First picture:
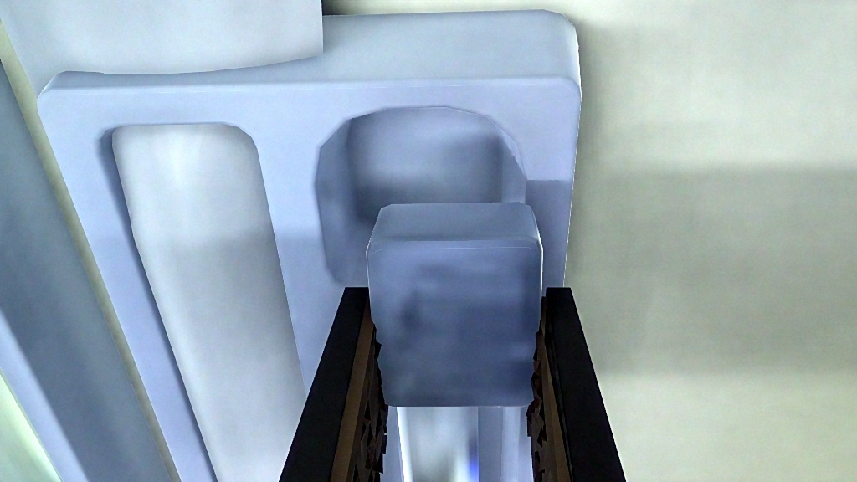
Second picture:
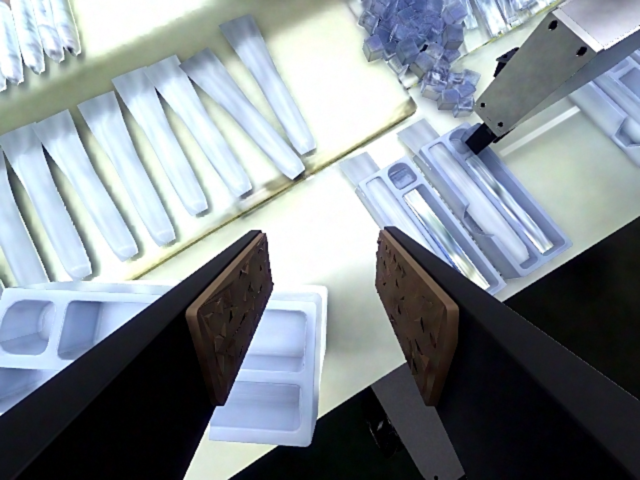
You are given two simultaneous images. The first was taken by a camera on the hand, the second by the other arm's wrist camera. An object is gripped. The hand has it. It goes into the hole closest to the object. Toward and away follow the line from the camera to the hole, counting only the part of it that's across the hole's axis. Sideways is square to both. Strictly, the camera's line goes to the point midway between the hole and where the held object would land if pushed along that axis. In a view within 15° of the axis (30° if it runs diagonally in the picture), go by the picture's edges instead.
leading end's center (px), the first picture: (457, 281)
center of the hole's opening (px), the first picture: (422, 219)
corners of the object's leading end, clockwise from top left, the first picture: (377, 201), (533, 199), (530, 354), (388, 354)
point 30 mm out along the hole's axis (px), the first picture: (414, 329)
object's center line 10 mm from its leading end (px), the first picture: (456, 307)
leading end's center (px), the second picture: (473, 141)
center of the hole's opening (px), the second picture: (464, 141)
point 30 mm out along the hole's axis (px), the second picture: (477, 127)
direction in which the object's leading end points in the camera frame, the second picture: [0.16, 0.33, 0.93]
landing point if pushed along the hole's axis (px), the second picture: (471, 143)
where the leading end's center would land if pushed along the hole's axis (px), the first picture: (457, 262)
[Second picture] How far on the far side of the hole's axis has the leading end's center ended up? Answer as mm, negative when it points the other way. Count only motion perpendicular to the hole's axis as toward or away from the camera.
4.0
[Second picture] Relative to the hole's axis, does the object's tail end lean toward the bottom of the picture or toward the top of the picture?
up
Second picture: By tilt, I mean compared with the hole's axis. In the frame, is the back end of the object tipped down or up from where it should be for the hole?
up
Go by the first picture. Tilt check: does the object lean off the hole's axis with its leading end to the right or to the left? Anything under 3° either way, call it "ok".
ok
